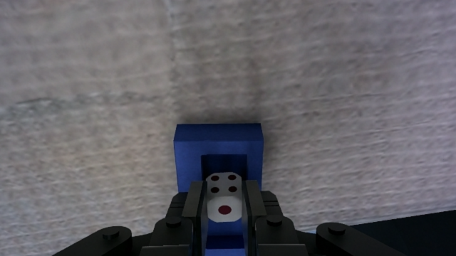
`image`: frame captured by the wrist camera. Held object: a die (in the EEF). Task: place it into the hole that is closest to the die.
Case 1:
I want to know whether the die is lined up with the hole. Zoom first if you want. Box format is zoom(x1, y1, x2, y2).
zoom(180, 110, 290, 220)
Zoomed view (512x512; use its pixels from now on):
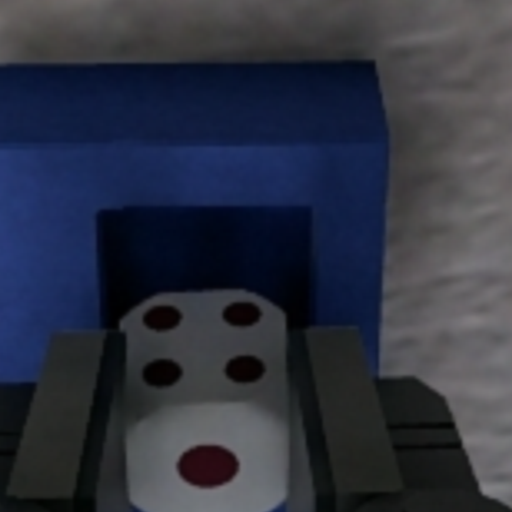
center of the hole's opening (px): (208, 296)
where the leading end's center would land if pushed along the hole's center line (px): (205, 341)
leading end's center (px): (205, 348)
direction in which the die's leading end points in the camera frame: [-0.03, -0.55, 0.83]

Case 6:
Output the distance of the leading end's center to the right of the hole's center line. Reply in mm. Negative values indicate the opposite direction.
-0.4
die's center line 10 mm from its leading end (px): (206, 419)
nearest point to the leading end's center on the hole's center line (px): (208, 304)
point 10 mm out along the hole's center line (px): (209, 361)
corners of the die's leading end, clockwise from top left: (120, 291), (282, 284), (285, 402), (131, 409)
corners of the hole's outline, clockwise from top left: (94, 208), (319, 204), (314, 379), (103, 383)

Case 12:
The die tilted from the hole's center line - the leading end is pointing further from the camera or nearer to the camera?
nearer

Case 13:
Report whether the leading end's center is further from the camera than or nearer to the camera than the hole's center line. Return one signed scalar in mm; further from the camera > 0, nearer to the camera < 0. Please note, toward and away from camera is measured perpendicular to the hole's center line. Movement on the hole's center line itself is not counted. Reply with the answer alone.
+5.6

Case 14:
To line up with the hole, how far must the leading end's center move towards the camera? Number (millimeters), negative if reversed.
+5.6

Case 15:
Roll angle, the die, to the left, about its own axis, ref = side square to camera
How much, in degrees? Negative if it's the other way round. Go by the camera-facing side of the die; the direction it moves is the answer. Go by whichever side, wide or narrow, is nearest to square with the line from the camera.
+2
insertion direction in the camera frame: [-0.02, -0.50, 0.87]
